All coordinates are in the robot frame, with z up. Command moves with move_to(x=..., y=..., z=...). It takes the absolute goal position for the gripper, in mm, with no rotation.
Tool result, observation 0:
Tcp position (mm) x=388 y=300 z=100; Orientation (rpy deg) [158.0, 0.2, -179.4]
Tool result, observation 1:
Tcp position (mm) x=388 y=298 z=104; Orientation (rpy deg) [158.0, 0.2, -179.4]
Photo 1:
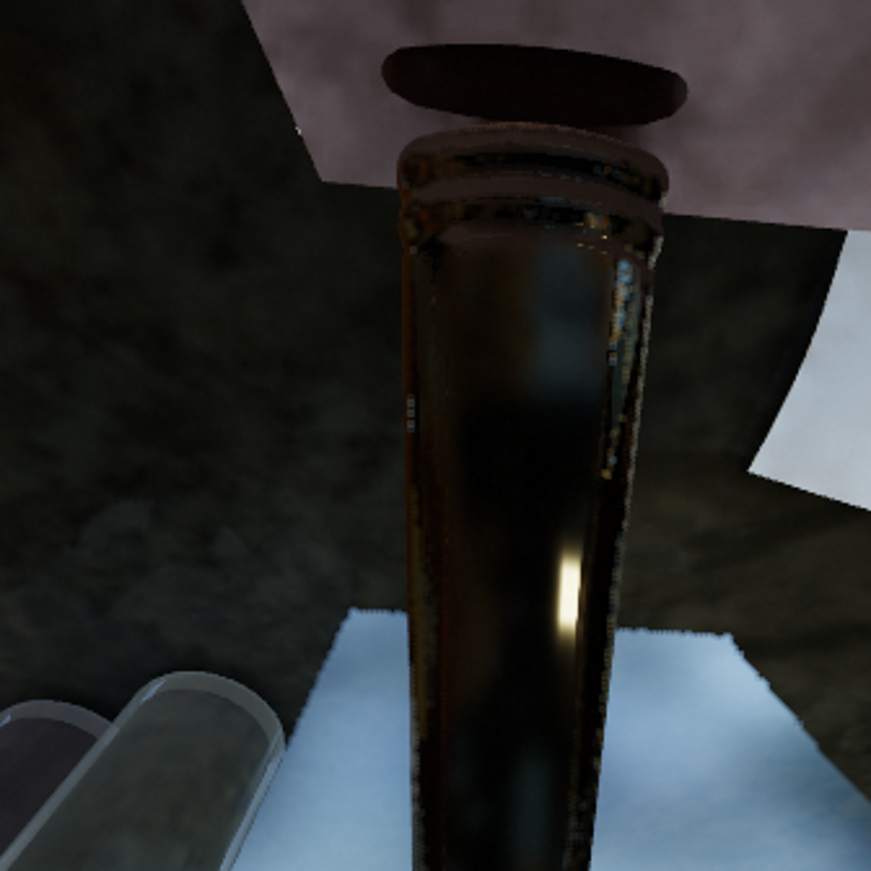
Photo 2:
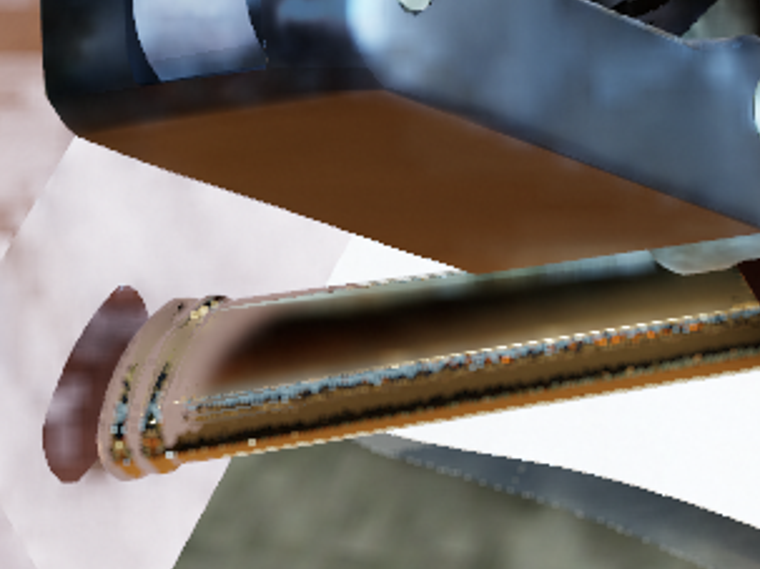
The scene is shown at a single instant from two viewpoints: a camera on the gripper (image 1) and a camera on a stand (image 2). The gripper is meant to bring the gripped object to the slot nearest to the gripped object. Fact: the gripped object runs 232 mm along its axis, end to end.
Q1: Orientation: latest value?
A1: [158.0, 0.2, -179.4]
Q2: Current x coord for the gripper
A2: 388 mm
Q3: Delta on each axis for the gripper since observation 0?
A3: x=0 y=-2 z=4
